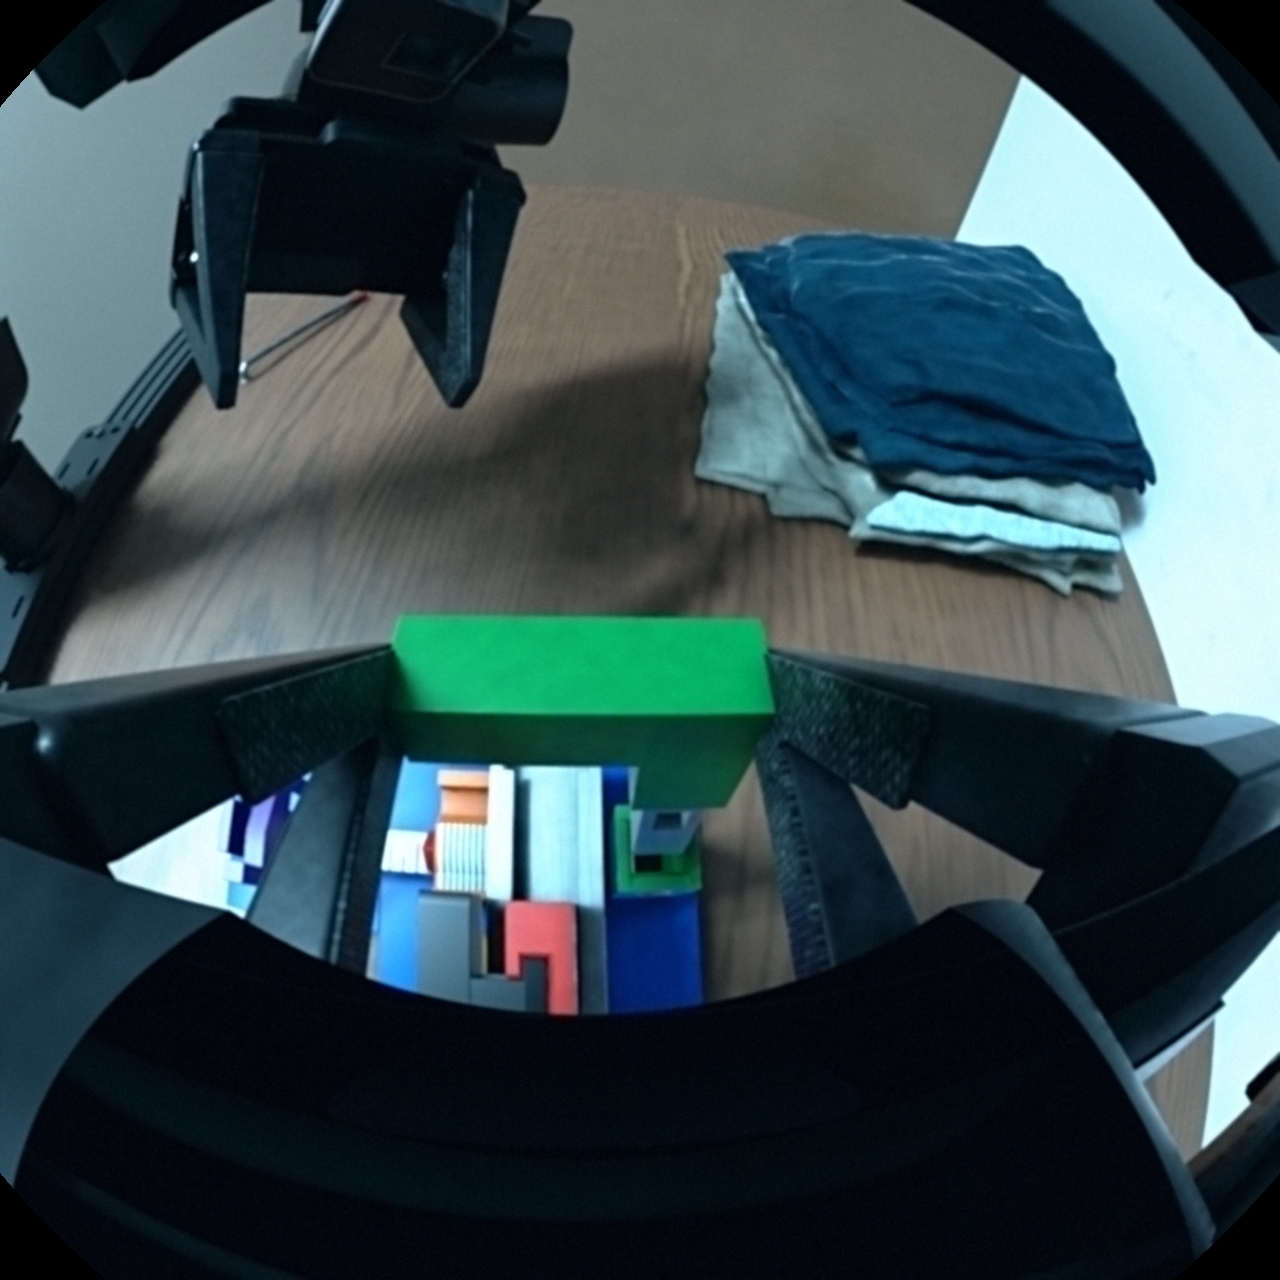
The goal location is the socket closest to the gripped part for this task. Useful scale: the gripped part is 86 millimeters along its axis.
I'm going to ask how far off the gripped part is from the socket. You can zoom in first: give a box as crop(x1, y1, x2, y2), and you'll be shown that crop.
crop(550, 740, 720, 910)
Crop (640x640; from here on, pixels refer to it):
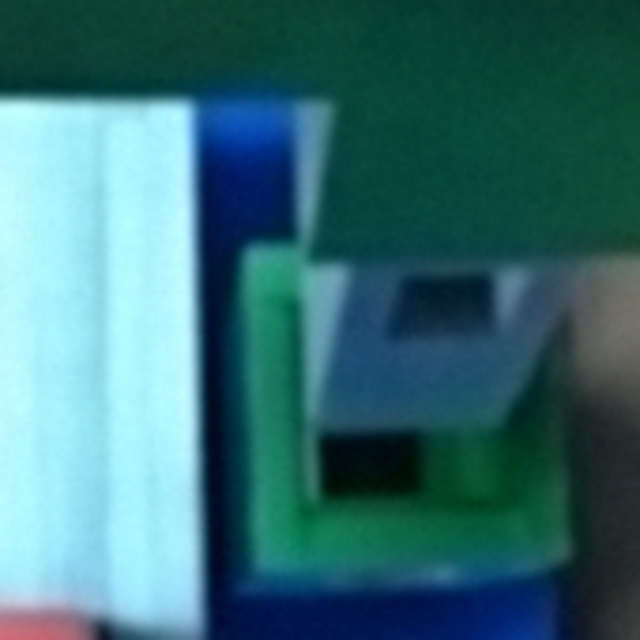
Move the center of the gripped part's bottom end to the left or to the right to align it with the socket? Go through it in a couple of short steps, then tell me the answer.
Leading end at [392, 362], socket at [406, 404]
Gap along the axis ≈ 5.6 mm
Pushed straight in, it lands at [384, 372]
Its miss has a component of 21.9 px to the left
Scale that way ≈ 12.83 px/mm
Offset = 21.9 / 12.83 = 1.7 mm
=> right
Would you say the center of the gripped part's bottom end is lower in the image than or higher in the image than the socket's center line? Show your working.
Leading end at [392, 362], socket at [406, 404]
Gap along the axis ≈ 5.6 mm
Pushed straight in, it lands at [384, 372]
Its miss has a component of 32.5 px toward the top of the picture
Scale that way ≈ 12.54 px/mm
Offset = 32.5 / 12.54 = 2.6 mm
=> higher
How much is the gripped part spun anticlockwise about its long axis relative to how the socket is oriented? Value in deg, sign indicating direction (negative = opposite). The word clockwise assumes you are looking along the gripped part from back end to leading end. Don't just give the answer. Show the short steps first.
Across its leading end, its midline runs from [315, 363] to [469, 359]
Matched to the socket, that would run from [315, 364] to [469, 359]
So it's rolled about 0°
=> 0
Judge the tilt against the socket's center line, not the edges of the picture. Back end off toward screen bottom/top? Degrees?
Toward screen top, 10°
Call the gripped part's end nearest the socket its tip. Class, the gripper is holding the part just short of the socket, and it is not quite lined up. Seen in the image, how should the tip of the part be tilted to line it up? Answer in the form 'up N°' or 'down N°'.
up 10°
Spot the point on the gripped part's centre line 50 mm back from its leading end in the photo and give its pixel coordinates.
[482, 85]
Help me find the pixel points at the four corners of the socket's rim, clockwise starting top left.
[297, 304], [505, 299], [516, 503], [304, 511]
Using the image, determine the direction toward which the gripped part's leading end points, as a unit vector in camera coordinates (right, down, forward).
[-0.08, 0.60, 0.79]
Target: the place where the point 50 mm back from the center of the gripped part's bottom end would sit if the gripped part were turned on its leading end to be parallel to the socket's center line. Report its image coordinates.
[498, 229]
